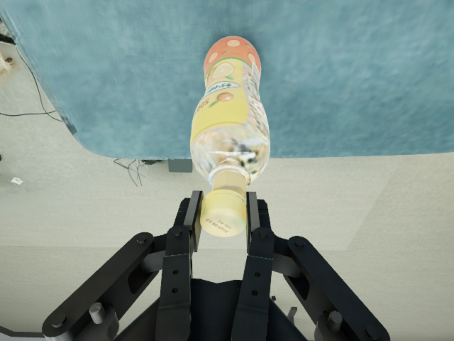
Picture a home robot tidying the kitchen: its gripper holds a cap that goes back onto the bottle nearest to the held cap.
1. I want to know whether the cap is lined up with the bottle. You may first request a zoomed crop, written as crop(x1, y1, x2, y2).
crop(160, 150, 260, 250)
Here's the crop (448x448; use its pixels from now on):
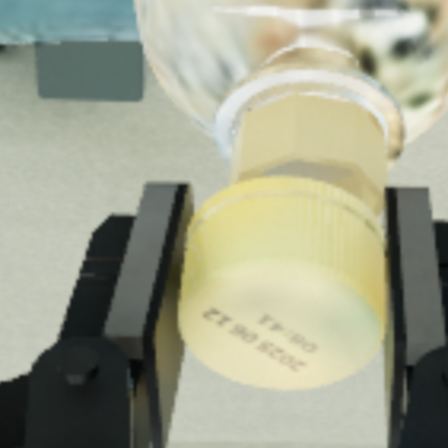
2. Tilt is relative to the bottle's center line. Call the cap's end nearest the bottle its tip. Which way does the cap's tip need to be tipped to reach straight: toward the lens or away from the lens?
Toward the lens, by 4°.
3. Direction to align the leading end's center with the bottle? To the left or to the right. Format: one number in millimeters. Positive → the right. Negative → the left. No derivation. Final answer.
2.9
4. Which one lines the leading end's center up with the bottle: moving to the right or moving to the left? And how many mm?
right, 2.9 mm
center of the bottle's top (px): (306, 205)
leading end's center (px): (286, 244)
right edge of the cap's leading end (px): (386, 249)
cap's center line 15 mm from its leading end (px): (281, 324)
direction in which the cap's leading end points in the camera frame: [0.04, -0.67, 0.74]
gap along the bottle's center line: 7.6 mm
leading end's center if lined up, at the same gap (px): (305, 244)
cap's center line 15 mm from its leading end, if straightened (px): (282, 328)
